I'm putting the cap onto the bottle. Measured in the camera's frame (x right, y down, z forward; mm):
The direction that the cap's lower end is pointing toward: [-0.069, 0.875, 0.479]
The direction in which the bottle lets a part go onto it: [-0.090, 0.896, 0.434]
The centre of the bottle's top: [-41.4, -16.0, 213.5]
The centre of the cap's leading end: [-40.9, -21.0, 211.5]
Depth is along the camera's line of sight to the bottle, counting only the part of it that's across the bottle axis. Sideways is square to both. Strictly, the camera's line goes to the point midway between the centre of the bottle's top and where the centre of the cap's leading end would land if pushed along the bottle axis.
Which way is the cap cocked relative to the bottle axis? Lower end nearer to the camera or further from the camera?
further
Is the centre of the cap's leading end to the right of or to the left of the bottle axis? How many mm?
0 mm
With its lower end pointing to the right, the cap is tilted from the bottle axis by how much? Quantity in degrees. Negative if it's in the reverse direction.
2
